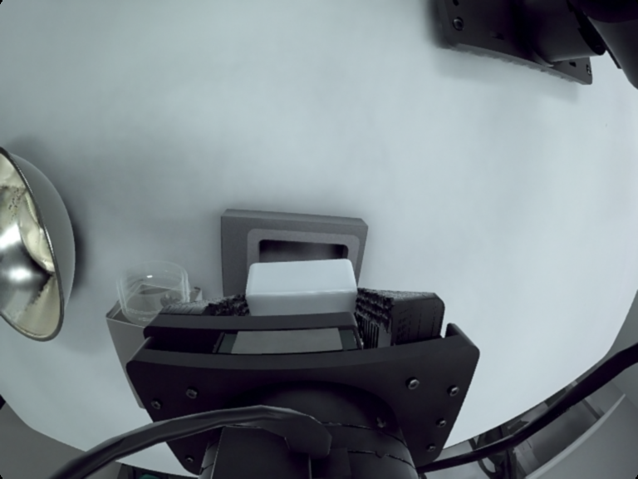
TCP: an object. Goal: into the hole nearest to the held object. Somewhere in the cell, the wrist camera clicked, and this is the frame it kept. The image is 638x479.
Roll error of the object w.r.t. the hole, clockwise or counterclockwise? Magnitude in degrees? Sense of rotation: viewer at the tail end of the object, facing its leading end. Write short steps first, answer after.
Across its leading end, its midline runs from (257, 296) to (348, 292)
Matched to the hole, that would run from (256, 292) to (347, 296)
So it's rolled about 8° counterclockwise
=> counterclockwise, 8°
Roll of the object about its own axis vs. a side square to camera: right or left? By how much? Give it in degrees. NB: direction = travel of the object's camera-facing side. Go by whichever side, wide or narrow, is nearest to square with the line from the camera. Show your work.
Across its leading end, its midline runs from (257, 296) to (348, 292)
Square to the camera, that would run from (256, 295) to (348, 293)
So it's rolled about 2° left
=> left, 2°
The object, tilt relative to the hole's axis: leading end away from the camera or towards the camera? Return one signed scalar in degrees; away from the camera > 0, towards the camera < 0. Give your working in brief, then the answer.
If it were straight, the object would be seen about 32° from end-on
It's seen about 50° from end-on
Its tail end leans 50 - 32 = 18° away from the camera, so its leading end points towards the camera
=> -18
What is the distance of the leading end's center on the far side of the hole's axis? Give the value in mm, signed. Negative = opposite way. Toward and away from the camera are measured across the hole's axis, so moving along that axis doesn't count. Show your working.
Leading end at (302, 294), hole at (300, 282)
Gap along the axis ≈ 14.5 mm
Pushed straight in, it lands at (301, 283)
Its miss has a component of 1.3 px away from the camera
Scale that way ≈ 1.26 px/mm
Offset = 1.3 / 1.26 = 1.0 mm
=> 1.0
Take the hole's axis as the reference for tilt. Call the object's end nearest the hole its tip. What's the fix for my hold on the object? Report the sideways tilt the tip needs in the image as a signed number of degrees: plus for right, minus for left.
-3°
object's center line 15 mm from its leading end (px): (303, 313)
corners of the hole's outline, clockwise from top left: (257, 238), (349, 244), (337, 318), (256, 315)
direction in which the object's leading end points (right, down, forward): [-0.07, -0.61, 0.79]
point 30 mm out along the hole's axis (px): (302, 307)
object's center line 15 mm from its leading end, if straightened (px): (303, 308)
